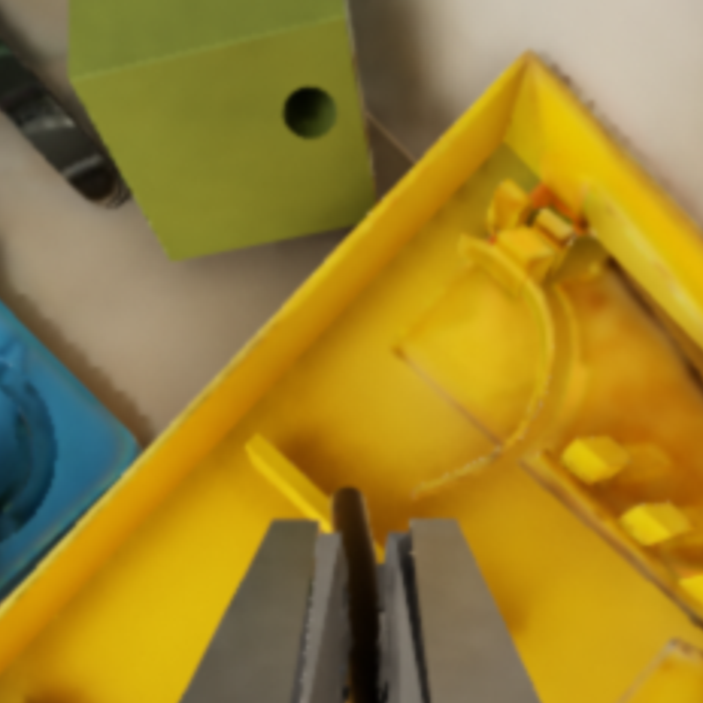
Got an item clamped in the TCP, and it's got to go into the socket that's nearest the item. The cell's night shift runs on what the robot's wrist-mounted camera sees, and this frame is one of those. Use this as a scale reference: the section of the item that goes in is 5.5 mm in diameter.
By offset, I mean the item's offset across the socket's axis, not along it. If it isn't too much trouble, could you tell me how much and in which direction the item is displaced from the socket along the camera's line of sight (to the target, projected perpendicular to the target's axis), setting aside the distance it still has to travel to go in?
3.0 mm toward the camera

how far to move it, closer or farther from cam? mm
farther, 3.0 mm

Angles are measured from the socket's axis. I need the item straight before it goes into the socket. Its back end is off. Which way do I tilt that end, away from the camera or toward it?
Away from the camera.

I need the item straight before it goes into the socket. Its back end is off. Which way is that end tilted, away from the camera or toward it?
Toward the camera.
